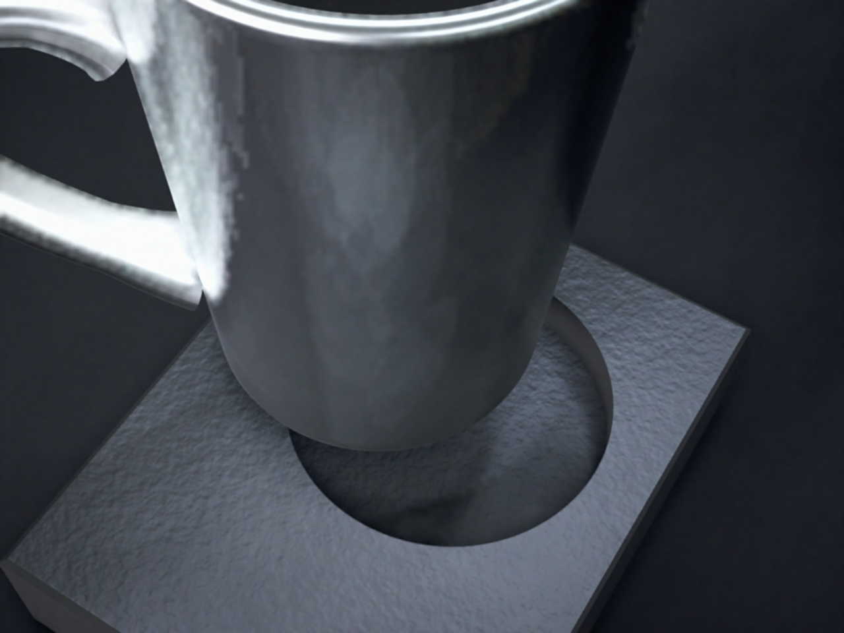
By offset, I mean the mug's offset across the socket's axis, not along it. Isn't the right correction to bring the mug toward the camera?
Yes
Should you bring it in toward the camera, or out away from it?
In toward the camera
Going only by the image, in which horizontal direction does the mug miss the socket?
Leftward
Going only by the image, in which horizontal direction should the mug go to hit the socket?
Rightward
